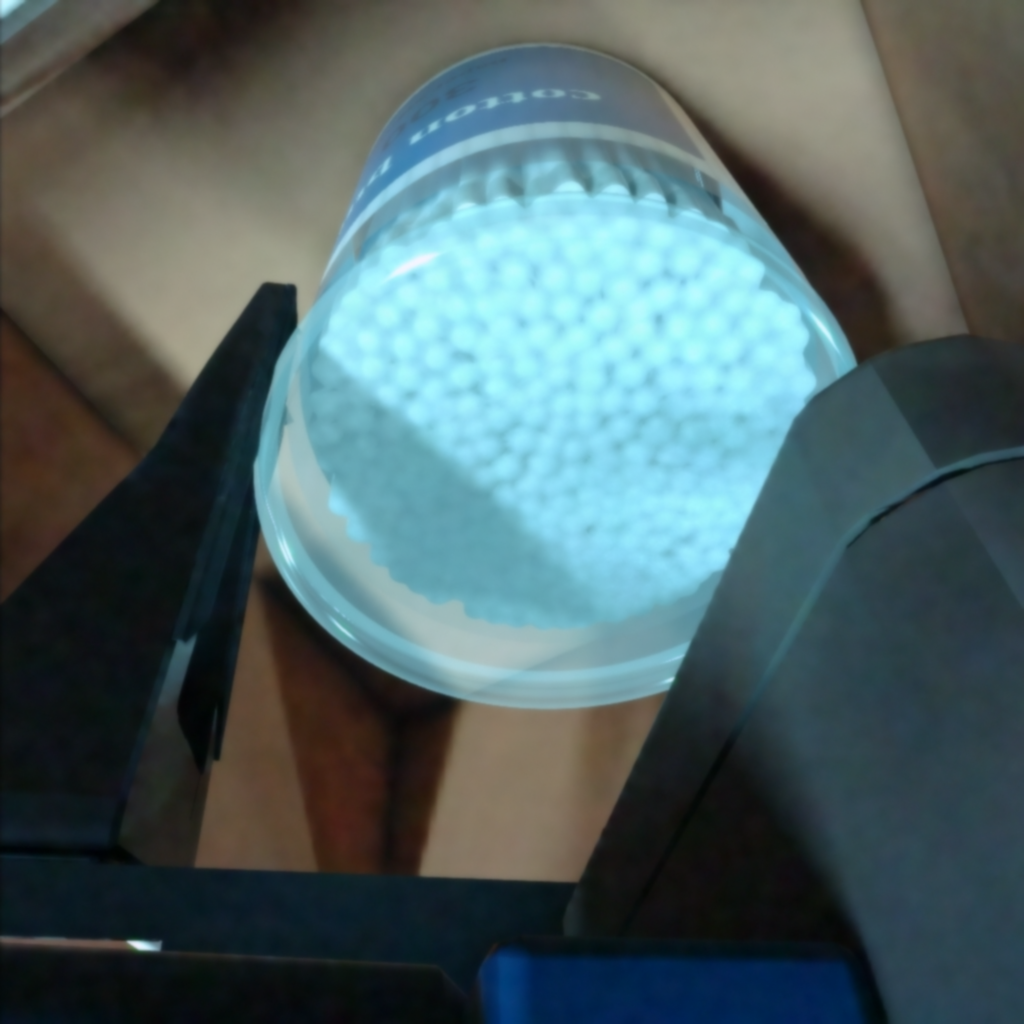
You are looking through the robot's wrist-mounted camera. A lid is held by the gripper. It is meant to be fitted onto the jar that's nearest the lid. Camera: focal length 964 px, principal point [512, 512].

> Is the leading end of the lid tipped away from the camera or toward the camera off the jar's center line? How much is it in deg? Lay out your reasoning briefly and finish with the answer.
Leading end at [561, 483]
10 mm back along its center line: [566, 531]
If it were straight, that would be at [566, 527]
The difference has a component of 4.5 px away from the camera
At about 6.33 px/mm, that's 4.5 / 6.33 = 0.7 mm
Its back end leans asin(0.7 / 10) = 4° that way, so its leading end points toward the camera
=> toward, 4°
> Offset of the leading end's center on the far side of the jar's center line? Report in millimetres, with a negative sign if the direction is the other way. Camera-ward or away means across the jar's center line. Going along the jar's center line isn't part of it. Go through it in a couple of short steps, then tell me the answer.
Leading end at [561, 483], jar at [562, 440]
Gap along the axis ≈ 5.7 mm
Pushed straight on, it lands at [558, 461]
Its miss has a component of 20.0 px away from the camera
Scale that way ≈ 6.12 px/mm
Offset = 20.0 / 6.12 = 3.3 mm
=> 3.3
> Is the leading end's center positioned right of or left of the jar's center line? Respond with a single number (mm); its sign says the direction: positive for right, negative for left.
-0.9
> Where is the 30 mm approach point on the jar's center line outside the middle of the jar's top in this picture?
[580, 577]
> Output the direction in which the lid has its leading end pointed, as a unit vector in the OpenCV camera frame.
[-0.03, -0.63, 0.77]
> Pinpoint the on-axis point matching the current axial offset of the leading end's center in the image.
[565, 462]
